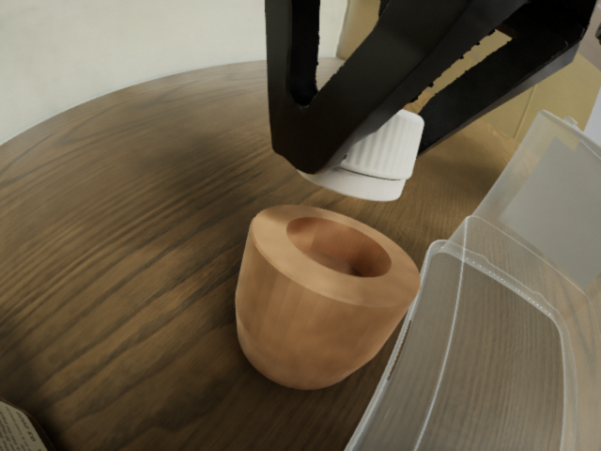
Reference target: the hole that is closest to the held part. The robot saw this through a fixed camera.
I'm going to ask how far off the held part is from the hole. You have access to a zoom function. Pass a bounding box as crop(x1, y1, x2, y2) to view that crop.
crop(200, 110, 430, 340)
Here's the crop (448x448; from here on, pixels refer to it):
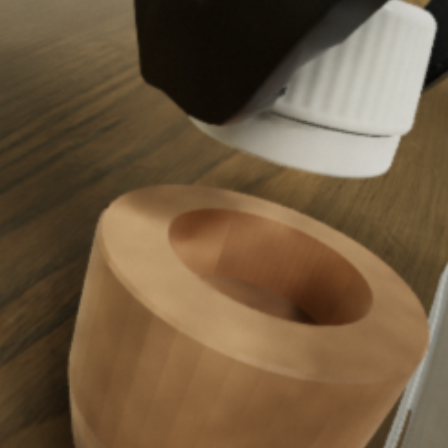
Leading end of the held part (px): [289, 132]
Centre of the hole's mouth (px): [273, 259]
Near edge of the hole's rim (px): [256, 310]
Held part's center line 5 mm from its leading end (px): [299, 98]
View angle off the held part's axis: 74°
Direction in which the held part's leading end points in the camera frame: [-0.19, 0.85, 0.48]
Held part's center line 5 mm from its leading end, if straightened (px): [301, 99]
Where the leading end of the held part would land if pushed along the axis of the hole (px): [249, 243]
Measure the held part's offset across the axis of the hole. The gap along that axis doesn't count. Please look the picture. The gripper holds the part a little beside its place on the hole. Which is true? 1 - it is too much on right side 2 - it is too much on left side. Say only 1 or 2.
2
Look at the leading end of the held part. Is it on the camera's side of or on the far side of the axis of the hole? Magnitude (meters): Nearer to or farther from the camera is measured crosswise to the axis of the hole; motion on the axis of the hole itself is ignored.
0.0022 m to the far side
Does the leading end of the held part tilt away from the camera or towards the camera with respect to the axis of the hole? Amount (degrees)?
7° away
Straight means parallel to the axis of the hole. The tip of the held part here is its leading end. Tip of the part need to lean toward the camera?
Yes
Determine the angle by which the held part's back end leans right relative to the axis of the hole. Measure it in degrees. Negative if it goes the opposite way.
-4
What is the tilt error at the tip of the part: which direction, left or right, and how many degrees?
Right, 4°
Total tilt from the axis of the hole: 8°
